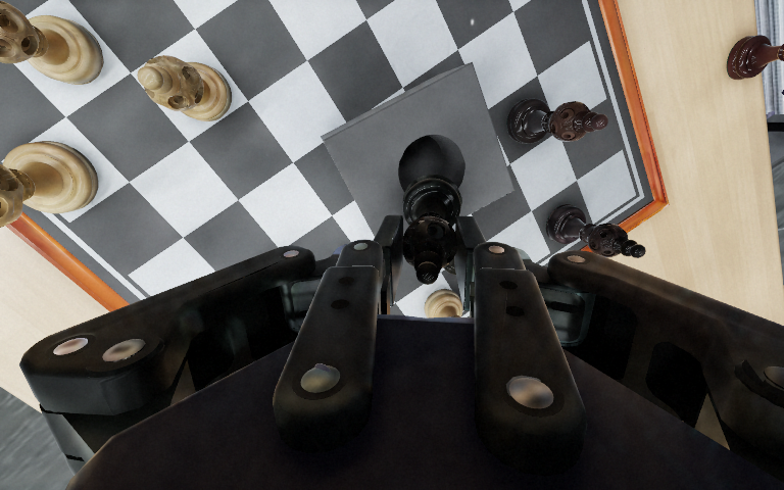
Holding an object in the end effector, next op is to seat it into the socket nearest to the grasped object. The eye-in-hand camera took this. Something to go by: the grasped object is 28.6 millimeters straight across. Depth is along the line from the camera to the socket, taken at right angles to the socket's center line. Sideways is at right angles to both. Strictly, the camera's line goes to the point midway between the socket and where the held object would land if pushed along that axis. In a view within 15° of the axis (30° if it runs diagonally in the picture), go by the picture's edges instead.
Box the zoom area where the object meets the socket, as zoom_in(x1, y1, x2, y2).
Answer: zoom_in(280, 60, 580, 360)
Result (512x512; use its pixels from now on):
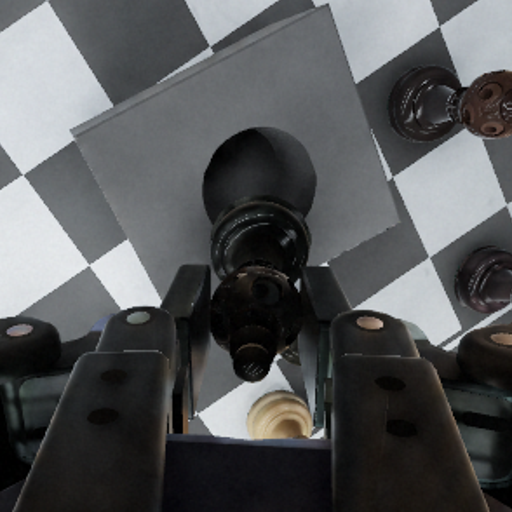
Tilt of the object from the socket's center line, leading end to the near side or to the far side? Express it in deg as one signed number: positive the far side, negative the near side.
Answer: 12.5
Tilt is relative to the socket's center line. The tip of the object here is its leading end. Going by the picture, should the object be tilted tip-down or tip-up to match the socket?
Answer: tip-down
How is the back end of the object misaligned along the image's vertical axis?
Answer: Tilted down
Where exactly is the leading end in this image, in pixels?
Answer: (259, 242)
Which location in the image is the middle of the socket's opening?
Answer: (260, 189)
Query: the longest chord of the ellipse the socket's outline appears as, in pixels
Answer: 123
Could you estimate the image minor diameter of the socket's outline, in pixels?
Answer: 111
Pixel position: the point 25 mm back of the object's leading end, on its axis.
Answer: (258, 278)
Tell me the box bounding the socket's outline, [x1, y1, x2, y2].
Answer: [202, 127, 316, 248]
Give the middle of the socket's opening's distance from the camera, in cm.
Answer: 17.9 cm
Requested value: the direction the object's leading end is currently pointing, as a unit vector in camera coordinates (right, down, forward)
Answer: [0.11, -0.47, 0.88]
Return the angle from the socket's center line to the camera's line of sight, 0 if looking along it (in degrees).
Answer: 20.0
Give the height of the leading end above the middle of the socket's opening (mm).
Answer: 7.3
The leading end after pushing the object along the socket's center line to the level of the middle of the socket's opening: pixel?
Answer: (252, 237)
